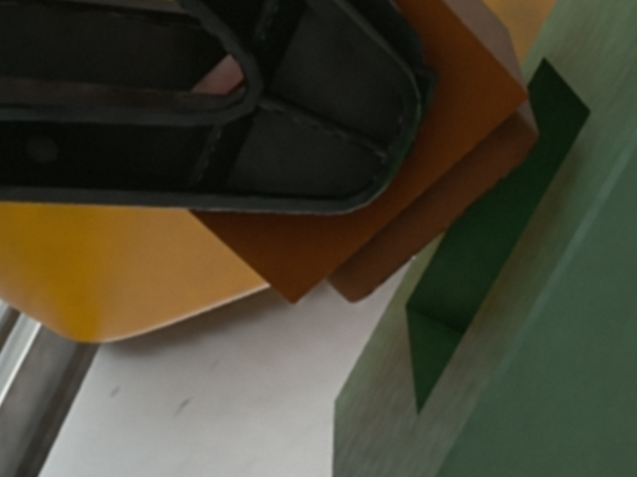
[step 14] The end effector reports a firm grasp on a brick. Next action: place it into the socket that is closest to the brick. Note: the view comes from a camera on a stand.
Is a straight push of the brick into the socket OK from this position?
No. Swing the brick's tail end 18° toward the bottom of the picture and 5° away from the viewer, pivoting on its leading end. Roll it 5° anticlockwise, as seen from its tail end. Shift the brick 0.1 cm toward the bottom of the picture and 0.7 cm toward the viewer. Then guide it straight in.
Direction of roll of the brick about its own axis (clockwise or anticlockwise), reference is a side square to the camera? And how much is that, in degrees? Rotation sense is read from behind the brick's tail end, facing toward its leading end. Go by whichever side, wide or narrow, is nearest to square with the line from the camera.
12° clockwise
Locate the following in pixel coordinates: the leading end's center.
[442, 190]
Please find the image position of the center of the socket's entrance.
[485, 221]
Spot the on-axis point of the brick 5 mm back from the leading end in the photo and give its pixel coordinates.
[410, 157]
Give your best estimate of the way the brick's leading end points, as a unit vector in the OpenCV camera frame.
[0.63, 0.66, 0.40]
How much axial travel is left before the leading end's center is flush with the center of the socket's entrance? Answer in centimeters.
0.4 cm
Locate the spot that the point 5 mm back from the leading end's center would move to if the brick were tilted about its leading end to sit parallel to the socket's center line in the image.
[401, 168]
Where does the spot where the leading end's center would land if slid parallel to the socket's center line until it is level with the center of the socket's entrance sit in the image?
[477, 208]
